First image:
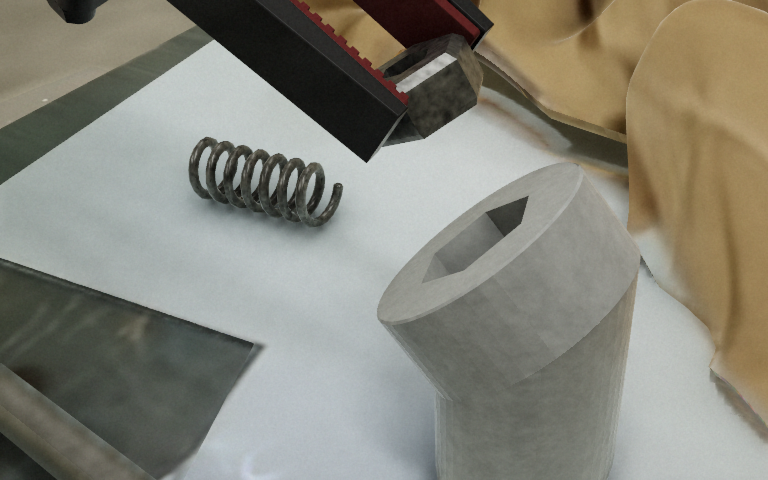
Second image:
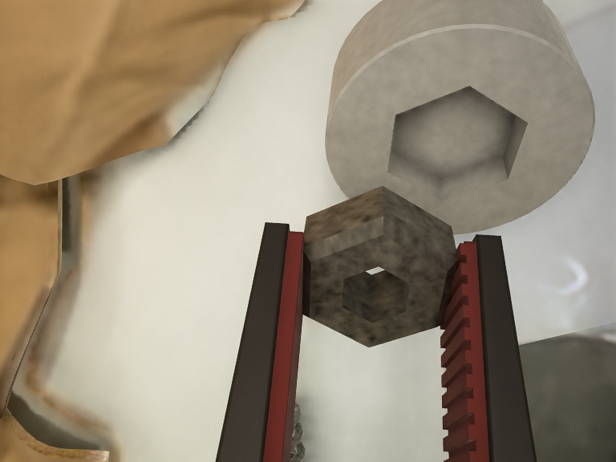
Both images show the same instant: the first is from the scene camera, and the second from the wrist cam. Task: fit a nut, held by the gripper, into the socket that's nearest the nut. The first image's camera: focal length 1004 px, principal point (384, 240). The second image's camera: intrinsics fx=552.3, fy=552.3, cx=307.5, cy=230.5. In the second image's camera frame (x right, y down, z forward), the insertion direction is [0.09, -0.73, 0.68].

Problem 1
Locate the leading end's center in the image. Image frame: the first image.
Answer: (432, 114)
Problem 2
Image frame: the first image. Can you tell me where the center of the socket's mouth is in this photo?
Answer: (475, 239)
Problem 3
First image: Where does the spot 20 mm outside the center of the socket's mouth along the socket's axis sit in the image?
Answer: (428, 178)
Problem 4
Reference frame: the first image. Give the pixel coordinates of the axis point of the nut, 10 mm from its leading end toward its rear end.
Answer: (414, 82)
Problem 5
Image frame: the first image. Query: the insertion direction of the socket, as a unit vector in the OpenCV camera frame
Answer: [0.61, 0.77, 0.20]
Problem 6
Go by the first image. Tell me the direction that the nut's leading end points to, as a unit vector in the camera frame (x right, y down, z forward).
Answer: [0.49, 0.79, 0.36]
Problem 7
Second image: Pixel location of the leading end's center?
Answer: (374, 248)
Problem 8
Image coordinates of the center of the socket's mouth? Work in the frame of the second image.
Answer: (453, 148)
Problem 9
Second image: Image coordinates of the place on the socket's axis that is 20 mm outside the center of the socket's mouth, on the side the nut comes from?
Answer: (461, 204)
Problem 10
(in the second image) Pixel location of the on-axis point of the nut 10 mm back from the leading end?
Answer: (374, 277)
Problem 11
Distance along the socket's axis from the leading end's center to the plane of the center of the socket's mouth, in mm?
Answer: 30.0 mm
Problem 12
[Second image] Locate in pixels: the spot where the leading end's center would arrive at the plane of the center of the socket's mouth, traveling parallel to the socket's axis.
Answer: (376, 161)
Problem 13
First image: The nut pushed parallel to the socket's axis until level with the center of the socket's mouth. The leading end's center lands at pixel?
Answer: (499, 202)
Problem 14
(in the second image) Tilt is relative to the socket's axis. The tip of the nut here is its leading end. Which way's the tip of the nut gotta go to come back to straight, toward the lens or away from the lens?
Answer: Toward
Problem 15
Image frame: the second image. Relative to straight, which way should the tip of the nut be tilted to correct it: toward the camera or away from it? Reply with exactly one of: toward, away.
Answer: toward
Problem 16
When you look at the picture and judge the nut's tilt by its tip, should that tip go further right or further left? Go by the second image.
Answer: The tip should go further right.
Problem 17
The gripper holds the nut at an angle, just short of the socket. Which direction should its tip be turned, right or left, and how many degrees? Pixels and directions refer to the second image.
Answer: Right, 2 degrees
